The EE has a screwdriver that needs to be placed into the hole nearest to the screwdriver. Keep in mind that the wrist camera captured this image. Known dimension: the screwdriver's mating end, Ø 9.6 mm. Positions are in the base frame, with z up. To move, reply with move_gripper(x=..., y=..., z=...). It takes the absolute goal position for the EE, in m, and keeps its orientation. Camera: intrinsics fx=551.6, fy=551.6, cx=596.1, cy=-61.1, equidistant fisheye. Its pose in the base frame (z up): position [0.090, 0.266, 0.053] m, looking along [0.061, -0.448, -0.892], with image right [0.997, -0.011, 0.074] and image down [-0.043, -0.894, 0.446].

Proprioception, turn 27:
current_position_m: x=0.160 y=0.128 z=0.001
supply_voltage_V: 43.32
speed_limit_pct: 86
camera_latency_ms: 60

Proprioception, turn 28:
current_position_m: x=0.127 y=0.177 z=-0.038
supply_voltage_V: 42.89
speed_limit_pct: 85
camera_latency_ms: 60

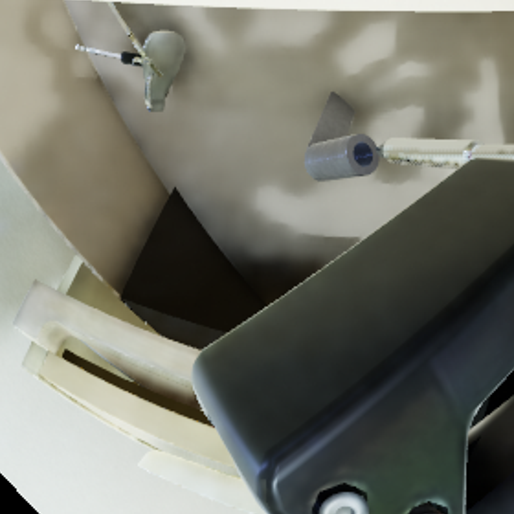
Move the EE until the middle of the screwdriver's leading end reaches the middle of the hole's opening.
move_gripper(x=0.117, y=0.168, z=-0.043)
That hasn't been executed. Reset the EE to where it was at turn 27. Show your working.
Now at x=0.127 y=0.177 z=-0.038
Move by x=0.033 y=-0.049 z=0.039
x: 0.127 + 0.033 = 0.160
y: 0.177 - 0.049 = 0.128
z: -0.038 + 0.039 = 0.001
Answer: move_gripper(x=0.160, y=0.128, z=0.001)
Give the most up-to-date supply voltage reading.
42.89 V
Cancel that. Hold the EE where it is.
move_gripper(x=0.127, y=0.177, z=-0.038)
